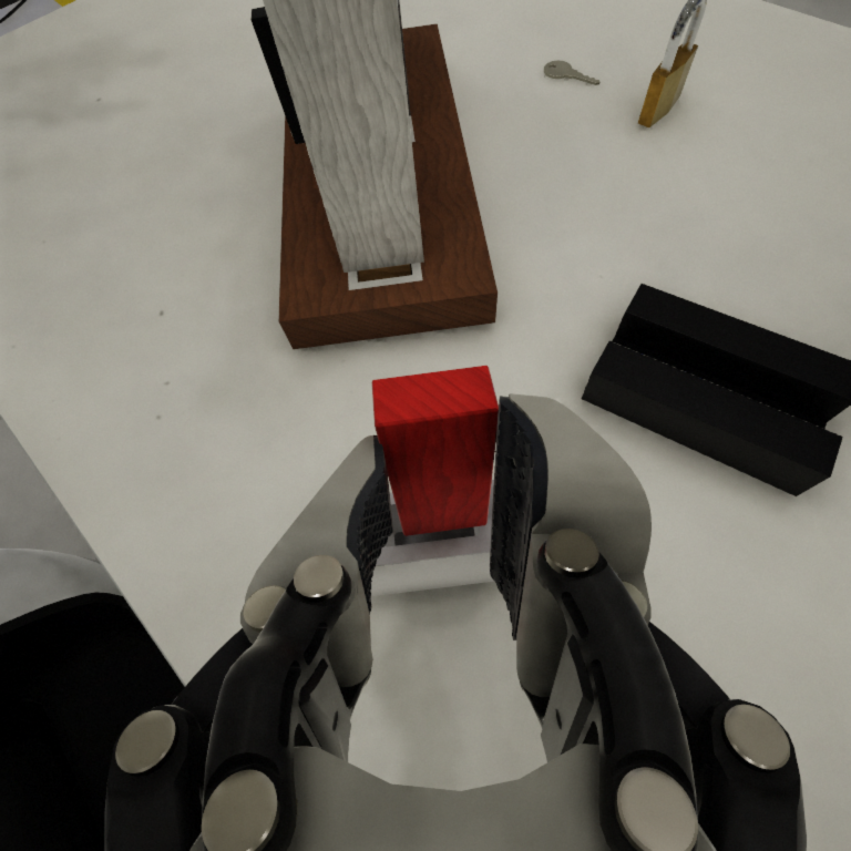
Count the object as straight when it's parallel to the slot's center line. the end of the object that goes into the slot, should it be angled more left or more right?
right
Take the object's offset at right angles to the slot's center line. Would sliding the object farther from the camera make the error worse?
No
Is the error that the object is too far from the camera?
No
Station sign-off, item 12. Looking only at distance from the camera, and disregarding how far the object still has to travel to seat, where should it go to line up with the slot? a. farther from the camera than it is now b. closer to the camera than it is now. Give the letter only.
a
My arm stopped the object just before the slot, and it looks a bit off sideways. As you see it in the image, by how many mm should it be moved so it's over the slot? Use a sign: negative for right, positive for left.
+4.7 mm
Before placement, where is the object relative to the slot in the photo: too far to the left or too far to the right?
It's too far to the right.
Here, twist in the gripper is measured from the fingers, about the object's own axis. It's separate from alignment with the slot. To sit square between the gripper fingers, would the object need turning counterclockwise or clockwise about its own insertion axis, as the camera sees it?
Clockwise
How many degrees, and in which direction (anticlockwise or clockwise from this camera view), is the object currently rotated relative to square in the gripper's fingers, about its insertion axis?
6°, anticlockwise
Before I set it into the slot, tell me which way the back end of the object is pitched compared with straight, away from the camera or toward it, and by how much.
Away from the camera by 10°
